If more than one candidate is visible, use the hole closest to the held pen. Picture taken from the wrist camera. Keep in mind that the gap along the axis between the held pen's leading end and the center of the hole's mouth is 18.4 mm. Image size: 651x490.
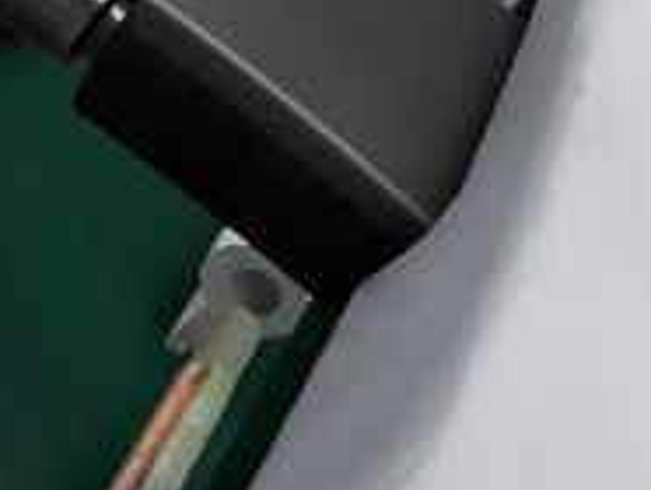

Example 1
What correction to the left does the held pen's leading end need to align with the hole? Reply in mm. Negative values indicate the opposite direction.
0.6
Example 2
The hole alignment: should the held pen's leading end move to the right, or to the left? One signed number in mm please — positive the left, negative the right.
0.6
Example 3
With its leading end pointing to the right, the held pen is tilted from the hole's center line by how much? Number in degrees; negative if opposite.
0.6
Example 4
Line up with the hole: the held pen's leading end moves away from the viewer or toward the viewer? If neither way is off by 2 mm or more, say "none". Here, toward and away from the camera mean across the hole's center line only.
Away
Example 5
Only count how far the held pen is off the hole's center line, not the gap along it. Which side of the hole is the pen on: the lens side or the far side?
the lens side
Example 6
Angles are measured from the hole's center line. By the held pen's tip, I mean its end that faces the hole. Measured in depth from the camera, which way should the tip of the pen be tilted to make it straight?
Away from the camera
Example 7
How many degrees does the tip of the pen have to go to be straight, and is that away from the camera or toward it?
4.8°, away from the camera
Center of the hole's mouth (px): (253, 292)
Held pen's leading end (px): (240, 322)
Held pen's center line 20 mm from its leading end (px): (200, 391)
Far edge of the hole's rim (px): (242, 311)
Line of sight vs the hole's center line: 40.4°
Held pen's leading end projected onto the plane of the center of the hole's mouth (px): (268, 271)
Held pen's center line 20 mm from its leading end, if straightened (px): (204, 386)
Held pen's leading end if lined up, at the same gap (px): (224, 343)
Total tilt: 4.8°
